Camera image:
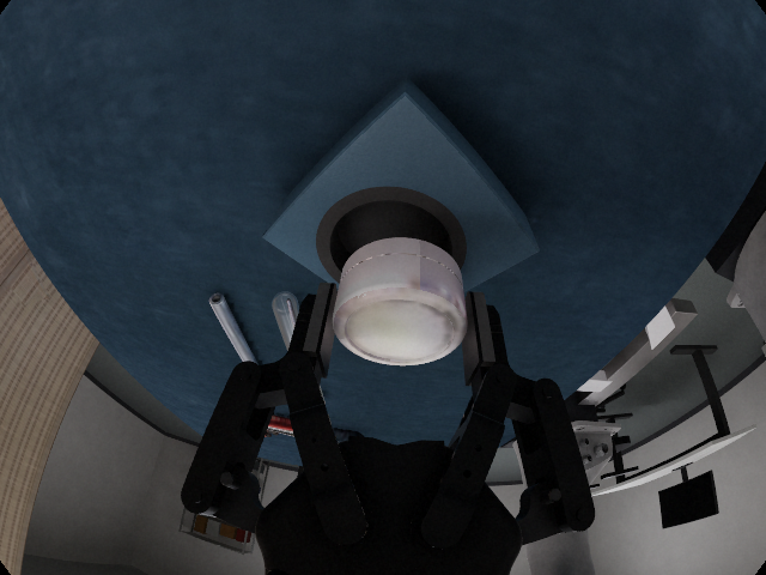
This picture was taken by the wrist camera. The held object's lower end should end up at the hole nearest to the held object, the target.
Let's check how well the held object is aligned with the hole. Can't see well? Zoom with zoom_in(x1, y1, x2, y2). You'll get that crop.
zoom_in(280, 110, 570, 400)
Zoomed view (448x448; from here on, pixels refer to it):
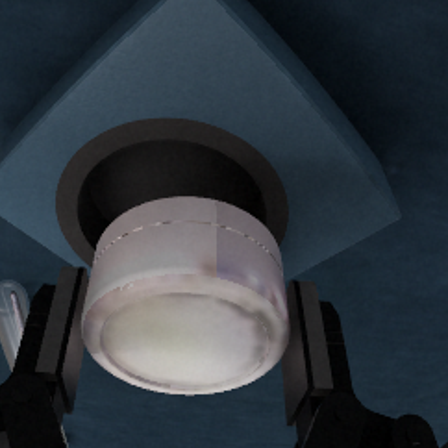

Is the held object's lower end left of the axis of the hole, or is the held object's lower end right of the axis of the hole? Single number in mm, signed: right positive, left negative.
7

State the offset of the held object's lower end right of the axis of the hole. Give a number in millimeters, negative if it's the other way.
7

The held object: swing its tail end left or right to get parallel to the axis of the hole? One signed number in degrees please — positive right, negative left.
-1

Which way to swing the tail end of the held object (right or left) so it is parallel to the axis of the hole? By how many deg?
Left, 1°

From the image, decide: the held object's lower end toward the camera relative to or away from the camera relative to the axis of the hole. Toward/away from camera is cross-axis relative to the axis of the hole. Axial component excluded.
Away

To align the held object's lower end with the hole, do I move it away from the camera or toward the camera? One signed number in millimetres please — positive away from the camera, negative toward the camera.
-6

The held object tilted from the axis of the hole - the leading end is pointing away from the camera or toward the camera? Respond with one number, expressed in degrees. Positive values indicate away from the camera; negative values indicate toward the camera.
0
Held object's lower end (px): (187, 265)
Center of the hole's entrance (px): (170, 220)
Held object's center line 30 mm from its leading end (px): (184, 343)
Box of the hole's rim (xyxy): [77, 139, 265, 283]
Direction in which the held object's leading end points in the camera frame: [0.07, -0.74, 0.67]

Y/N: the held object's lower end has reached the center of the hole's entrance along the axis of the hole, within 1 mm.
No
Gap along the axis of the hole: 15 mm
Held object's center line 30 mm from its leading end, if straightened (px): (182, 343)
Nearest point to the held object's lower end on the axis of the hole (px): (167, 251)
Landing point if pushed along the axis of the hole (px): (189, 234)
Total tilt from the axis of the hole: 1°
